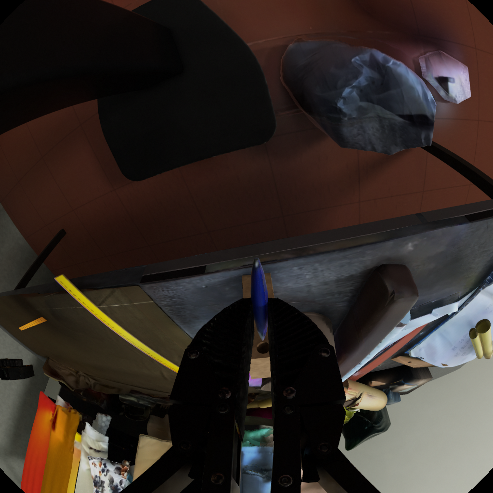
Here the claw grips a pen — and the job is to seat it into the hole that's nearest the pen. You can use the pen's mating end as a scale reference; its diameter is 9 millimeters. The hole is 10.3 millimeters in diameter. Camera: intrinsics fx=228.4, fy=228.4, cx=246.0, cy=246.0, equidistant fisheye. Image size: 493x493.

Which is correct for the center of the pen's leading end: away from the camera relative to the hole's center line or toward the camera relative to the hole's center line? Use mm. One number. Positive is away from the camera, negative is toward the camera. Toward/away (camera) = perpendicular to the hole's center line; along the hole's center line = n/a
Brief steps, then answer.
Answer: Leading end at (262, 339), hole at (263, 347)
Gap along the axis ≈ 6.4 mm
Pushed straight in, it lands at (263, 343)
Its miss has a component of 4.2 px away from the camera
Scale that way ≈ 1.15 px/mm
Offset = 4.2 / 1.15 = 3.7 mm
Final answer: 3.7
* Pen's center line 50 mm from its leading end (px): (260, 303)
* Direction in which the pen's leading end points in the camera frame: [0.09, 0.75, 0.66]
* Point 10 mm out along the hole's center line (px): (262, 342)
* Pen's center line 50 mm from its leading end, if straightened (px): (259, 302)
